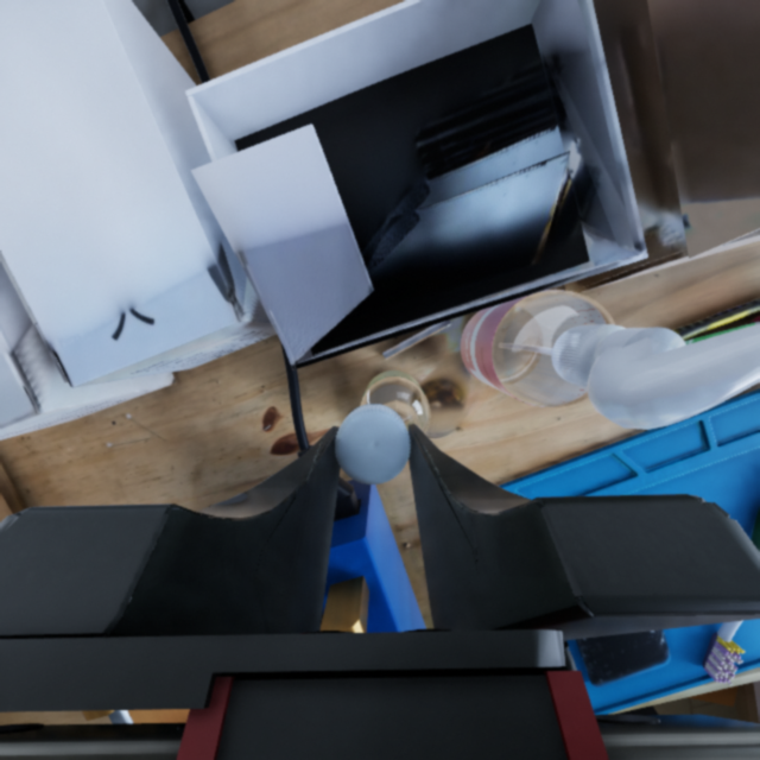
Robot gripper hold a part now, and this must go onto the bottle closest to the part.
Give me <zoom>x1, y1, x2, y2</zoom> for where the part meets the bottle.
<zoom>290, 340, 440, 490</zoom>
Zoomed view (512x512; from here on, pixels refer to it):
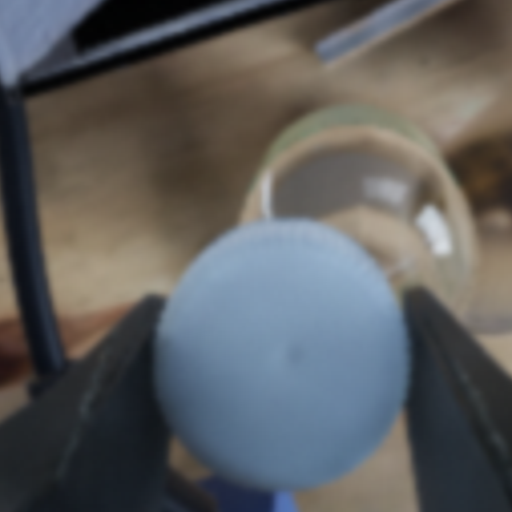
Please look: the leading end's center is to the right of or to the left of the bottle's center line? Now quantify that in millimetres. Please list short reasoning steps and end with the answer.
Leading end at (284, 329), bottle at (360, 322)
Gap along the axis ≈ 6.3 mm
Pushed straight on, it lands at (286, 316)
Its miss has a component of 74.4 px to the left
Scale that way ≈ 6.86 px/mm
Offset = 74.4 / 6.86 = 10.8 mm
So: 10.8 mm left
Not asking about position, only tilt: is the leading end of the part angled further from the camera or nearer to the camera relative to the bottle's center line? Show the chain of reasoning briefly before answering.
If it were straight, the part would be seen about 18° from end-on
It's seen about 11° from end-on
Its rear end leans 18 - 11 = 7° nearer to the camera, so its leading end points further from the camera
So: Further
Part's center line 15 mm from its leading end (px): (282, 352)
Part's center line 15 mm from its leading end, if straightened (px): (279, 367)
